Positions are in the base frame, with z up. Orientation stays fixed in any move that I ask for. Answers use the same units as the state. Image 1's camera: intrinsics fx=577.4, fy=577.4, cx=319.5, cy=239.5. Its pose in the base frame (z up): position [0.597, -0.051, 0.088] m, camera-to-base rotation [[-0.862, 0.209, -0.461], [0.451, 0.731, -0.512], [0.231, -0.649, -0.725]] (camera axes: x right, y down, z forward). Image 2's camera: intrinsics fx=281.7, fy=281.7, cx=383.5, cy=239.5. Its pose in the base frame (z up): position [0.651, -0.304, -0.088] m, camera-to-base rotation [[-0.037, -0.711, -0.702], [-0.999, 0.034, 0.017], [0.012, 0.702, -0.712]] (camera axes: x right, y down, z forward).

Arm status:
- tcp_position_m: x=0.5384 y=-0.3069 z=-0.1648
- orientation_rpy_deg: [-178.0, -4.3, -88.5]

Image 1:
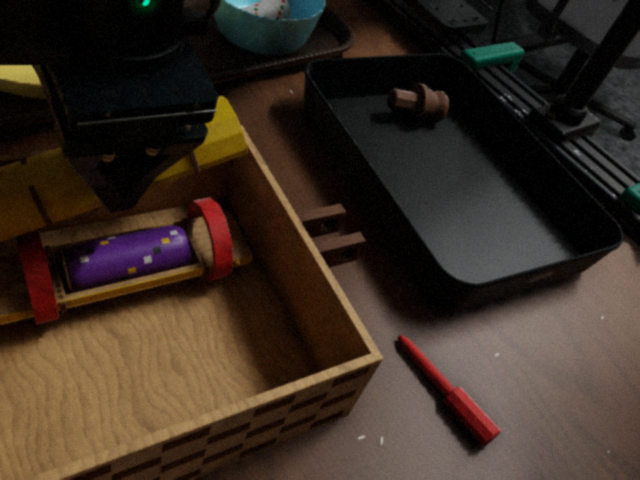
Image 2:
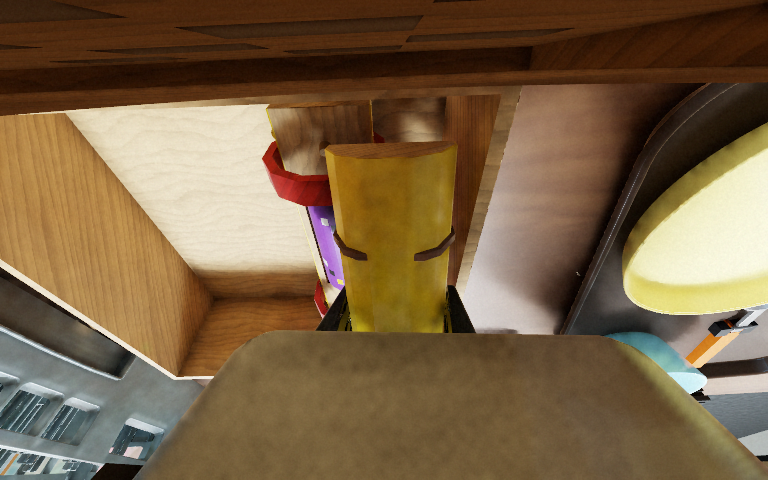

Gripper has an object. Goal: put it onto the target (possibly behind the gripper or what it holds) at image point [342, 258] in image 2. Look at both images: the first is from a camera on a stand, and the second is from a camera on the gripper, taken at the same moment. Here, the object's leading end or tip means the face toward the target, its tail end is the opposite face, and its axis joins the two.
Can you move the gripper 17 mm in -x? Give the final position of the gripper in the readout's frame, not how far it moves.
x=0.5214 y=-0.3069 z=-0.1648
